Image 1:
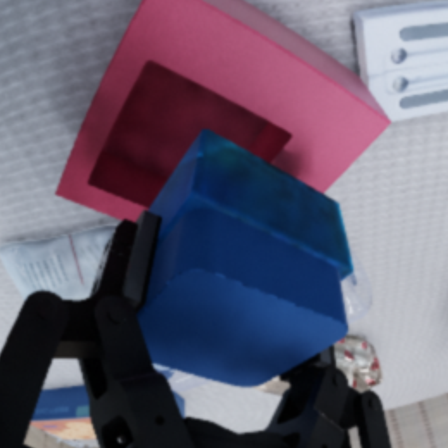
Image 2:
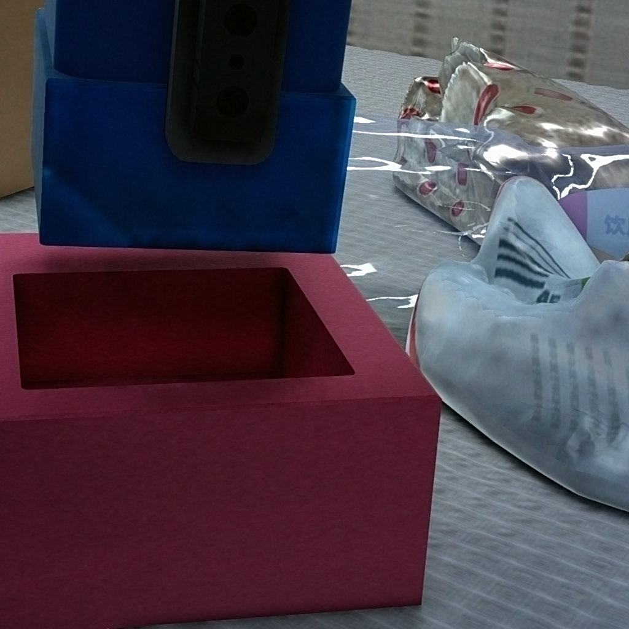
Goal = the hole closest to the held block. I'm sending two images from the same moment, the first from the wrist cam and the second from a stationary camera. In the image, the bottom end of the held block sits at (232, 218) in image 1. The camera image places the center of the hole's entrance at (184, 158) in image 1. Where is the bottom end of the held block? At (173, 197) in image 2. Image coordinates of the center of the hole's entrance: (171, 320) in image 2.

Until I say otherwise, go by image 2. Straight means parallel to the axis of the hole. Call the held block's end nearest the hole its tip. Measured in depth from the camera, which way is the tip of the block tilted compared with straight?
Away from the camera

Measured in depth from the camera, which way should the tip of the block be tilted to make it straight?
Toward the camera

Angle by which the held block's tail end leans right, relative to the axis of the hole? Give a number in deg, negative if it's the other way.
3

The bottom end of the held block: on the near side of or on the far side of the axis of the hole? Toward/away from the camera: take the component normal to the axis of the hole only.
Far side

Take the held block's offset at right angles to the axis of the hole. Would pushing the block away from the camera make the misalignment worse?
Yes
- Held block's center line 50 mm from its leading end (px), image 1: (228, 321)
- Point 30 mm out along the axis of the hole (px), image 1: (181, 205)
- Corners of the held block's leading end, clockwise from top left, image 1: (204, 126), (340, 203), (252, 282), (133, 232)
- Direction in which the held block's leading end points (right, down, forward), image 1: [-0.01, -0.71, 0.71]
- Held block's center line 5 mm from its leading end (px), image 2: (175, 177)
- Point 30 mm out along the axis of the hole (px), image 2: (174, 191)
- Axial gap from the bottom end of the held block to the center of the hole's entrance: 21.2 mm
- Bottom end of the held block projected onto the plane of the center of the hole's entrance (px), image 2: (172, 281)
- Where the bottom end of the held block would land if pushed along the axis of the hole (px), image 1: (229, 186)
